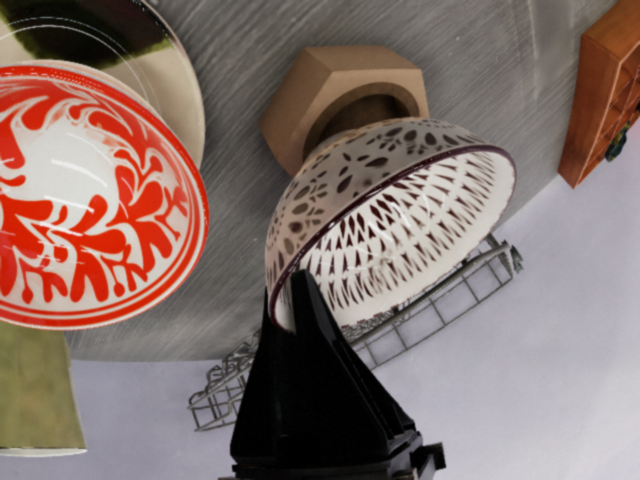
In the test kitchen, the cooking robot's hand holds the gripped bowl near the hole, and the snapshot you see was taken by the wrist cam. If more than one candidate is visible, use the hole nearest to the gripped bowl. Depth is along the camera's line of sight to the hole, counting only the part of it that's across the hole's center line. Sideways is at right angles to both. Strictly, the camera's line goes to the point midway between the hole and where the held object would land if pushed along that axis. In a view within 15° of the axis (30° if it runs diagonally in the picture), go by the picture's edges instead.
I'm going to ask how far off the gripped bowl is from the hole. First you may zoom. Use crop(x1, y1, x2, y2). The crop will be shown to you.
crop(230, 0, 520, 290)
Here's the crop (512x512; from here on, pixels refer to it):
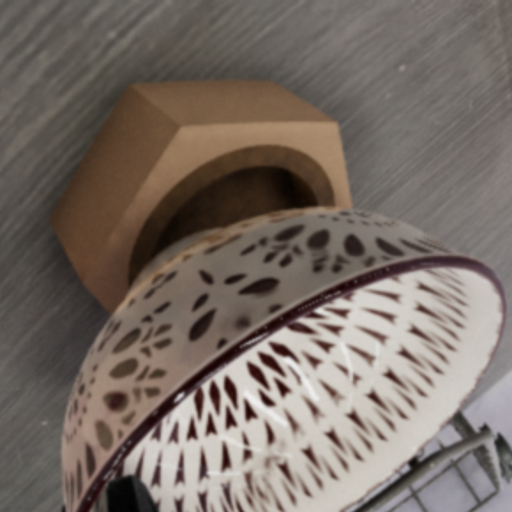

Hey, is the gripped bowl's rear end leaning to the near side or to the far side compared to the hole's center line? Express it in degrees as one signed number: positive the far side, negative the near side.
-1

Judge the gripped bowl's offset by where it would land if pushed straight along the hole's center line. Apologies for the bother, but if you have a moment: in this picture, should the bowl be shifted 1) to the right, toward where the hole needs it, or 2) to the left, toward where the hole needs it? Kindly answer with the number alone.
1

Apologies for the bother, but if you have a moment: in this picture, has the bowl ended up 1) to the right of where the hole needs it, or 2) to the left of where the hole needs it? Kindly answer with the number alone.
2

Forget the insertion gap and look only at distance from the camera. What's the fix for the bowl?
Move it toward the camera.

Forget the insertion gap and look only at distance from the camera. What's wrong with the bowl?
Too far from the camera.
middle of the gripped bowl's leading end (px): (198, 296)
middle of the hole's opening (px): (239, 251)
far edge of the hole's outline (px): (270, 297)
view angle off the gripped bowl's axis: 49°
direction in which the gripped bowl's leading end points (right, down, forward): [-0.40, -0.76, 0.52]
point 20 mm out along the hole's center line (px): (278, 296)
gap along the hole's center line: 1.6 mm
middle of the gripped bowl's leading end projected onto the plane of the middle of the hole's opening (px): (196, 293)
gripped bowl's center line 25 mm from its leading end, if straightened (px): (242, 357)
